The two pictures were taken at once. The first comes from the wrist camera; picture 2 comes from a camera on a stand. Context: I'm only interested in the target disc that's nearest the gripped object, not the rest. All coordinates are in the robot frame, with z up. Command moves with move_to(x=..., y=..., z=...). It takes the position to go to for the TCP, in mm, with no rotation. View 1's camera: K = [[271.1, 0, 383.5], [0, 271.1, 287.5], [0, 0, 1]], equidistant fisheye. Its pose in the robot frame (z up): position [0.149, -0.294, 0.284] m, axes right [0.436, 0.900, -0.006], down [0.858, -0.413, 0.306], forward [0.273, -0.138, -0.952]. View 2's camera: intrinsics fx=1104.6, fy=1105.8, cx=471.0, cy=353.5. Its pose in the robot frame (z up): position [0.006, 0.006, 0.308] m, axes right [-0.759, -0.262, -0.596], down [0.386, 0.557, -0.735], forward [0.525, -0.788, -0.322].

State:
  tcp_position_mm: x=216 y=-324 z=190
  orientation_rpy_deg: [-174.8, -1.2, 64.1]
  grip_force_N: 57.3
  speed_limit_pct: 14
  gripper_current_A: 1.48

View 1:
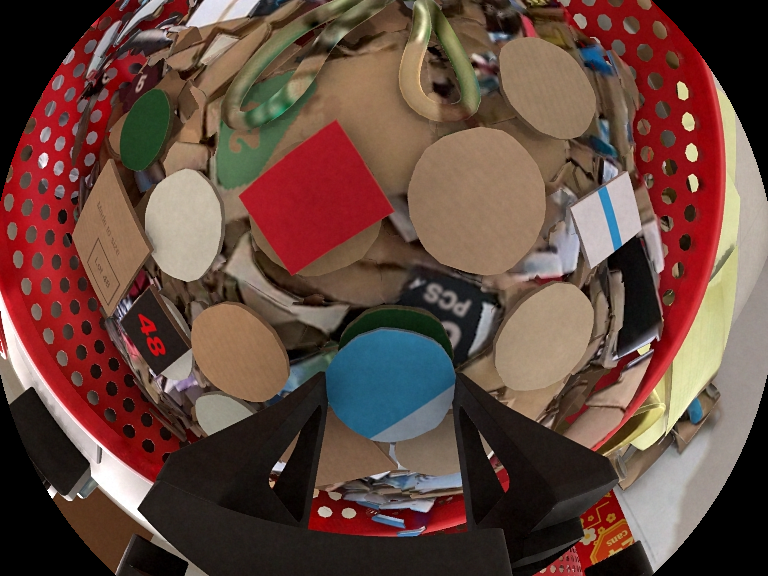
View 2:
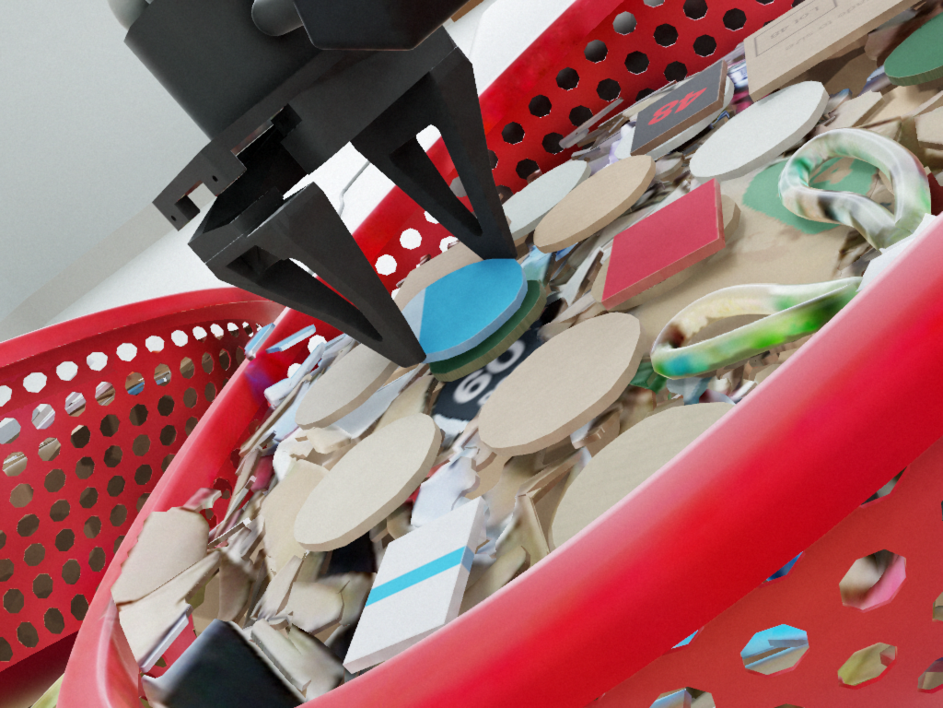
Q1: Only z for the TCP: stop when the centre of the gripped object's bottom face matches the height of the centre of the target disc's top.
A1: move_to(x=216, y=-324, z=183)
